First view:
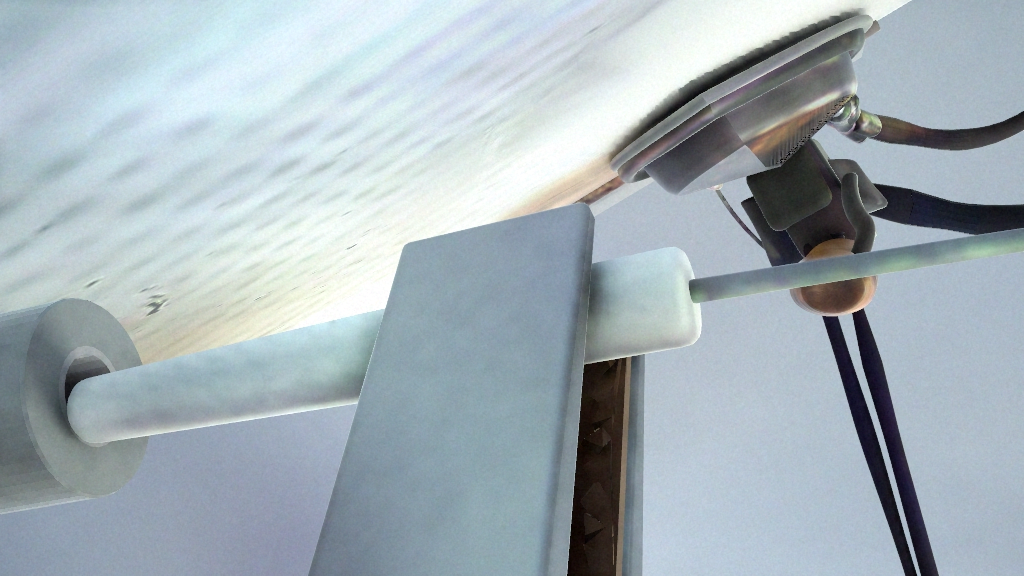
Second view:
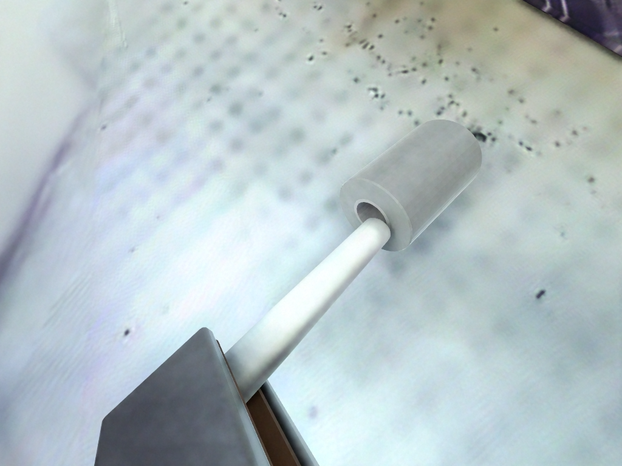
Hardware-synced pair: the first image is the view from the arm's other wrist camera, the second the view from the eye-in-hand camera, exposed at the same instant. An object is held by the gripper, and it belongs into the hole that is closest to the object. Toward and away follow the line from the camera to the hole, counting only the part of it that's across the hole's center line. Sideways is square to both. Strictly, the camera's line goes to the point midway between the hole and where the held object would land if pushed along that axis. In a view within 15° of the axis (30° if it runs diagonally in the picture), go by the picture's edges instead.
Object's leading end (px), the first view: (84, 412)
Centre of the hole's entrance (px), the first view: (92, 396)
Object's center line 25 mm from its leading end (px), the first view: (222, 386)
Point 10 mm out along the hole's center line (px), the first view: (146, 385)
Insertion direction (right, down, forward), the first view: [-0.94, 0.19, 0.27]
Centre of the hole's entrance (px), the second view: (370, 217)
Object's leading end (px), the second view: (379, 227)
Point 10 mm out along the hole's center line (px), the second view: (352, 234)
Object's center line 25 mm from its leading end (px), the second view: (331, 277)
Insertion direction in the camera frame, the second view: [0.74, -0.60, 0.31]
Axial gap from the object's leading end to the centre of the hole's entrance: 1 mm
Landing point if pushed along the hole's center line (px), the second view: (382, 224)
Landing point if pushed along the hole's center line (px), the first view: (77, 413)

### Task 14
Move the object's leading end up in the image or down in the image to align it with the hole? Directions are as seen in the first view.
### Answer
Up

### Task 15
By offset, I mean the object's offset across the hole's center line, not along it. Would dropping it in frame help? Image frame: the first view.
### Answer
No

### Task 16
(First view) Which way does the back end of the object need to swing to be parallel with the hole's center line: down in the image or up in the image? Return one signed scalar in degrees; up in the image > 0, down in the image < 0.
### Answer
0

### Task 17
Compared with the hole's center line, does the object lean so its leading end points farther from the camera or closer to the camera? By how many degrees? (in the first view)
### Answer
3° farther

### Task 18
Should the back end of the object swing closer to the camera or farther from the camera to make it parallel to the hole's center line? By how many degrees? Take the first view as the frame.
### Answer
3° farther

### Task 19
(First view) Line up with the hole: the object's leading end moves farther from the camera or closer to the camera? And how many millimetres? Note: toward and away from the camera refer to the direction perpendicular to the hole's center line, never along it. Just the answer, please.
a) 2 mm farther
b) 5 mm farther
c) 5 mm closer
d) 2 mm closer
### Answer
b

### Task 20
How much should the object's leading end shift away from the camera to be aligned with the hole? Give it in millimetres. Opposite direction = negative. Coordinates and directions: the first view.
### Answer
+5
